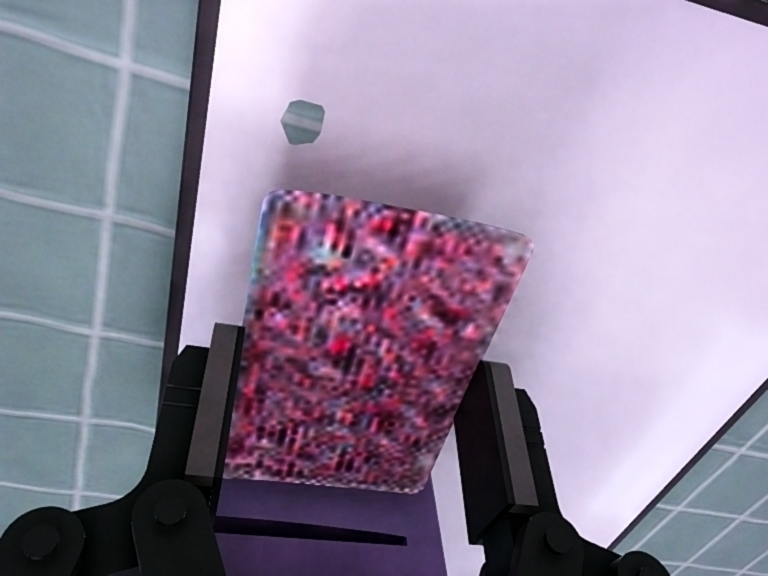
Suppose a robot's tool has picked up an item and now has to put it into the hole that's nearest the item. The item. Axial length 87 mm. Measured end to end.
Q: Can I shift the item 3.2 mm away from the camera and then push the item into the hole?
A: No. That move goes the wrong way. Tilt the item's rear end 4° toward the camera, pivoting on its leading end. Move the item 3.2 mm toward the camera. Then slide it straight in.
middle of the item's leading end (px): [322, 484]
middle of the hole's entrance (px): [306, 530]
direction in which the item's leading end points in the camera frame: [-0.25, 0.81, 0.54]
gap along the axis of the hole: 18.7 mm
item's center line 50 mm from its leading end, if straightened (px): [367, 358]
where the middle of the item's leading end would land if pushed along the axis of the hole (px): [309, 521]
